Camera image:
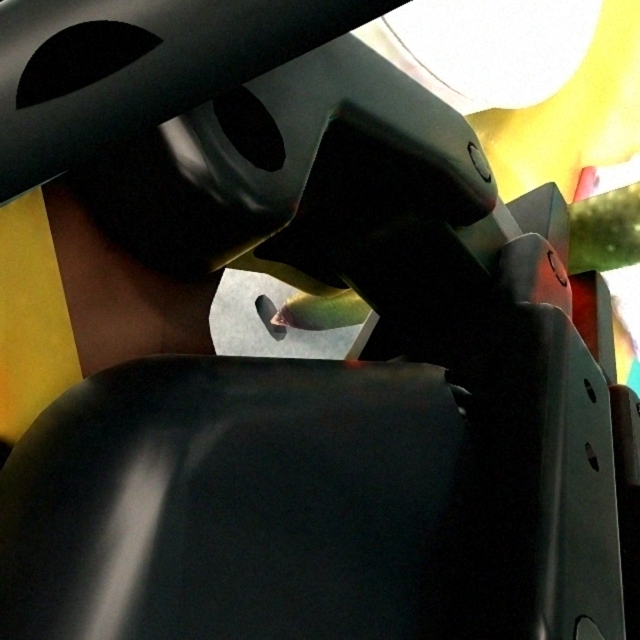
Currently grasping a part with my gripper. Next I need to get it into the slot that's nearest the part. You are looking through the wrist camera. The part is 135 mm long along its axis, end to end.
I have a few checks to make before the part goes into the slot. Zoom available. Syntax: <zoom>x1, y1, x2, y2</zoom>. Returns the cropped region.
<zoom>190, 230, 370, 410</zoom>
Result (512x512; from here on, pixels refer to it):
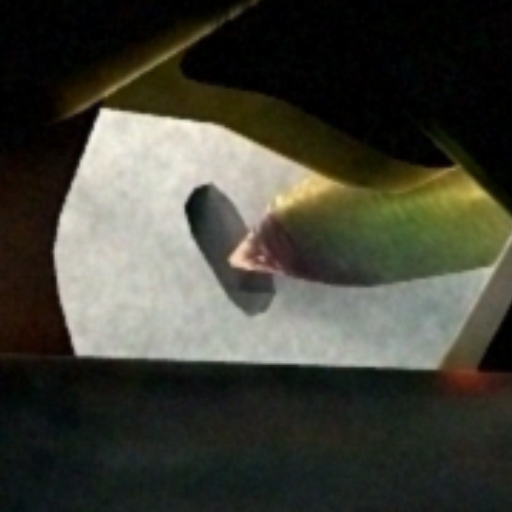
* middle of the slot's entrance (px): [230, 250]
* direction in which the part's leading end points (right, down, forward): [-0.58, 0.14, 0.80]
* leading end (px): [230, 262]
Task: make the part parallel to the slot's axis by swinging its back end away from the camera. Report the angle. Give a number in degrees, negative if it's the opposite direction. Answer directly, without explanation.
4
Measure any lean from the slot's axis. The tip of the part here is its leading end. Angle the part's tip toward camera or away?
toward
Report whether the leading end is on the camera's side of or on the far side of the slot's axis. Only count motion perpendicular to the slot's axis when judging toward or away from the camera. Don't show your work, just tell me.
camera's side
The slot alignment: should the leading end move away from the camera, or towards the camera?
away
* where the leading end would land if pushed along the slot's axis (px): [208, 262]
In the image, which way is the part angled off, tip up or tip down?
Tip down
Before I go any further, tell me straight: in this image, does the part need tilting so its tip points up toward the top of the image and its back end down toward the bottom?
Yes
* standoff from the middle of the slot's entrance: 4.5 mm
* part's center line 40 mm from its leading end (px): [441, 208]
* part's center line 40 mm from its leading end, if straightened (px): [462, 268]
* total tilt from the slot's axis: 9 degrees
